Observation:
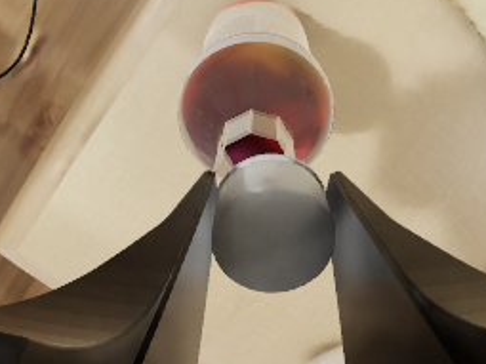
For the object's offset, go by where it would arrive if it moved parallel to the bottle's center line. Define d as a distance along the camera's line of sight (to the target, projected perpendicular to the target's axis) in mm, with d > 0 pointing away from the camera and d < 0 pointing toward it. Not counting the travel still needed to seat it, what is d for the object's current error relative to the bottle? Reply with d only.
3
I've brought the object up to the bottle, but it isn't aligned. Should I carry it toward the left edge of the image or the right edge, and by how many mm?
The left edge, 5 mm
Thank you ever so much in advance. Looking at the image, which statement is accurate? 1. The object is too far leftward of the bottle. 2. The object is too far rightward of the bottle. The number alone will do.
2
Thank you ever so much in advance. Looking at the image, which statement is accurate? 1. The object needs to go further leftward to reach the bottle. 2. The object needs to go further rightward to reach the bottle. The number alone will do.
1
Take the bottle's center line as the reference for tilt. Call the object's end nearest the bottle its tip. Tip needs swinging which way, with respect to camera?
Toward the camera.
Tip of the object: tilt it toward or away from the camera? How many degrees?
Toward, 4°
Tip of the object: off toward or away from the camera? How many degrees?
Away, 4°
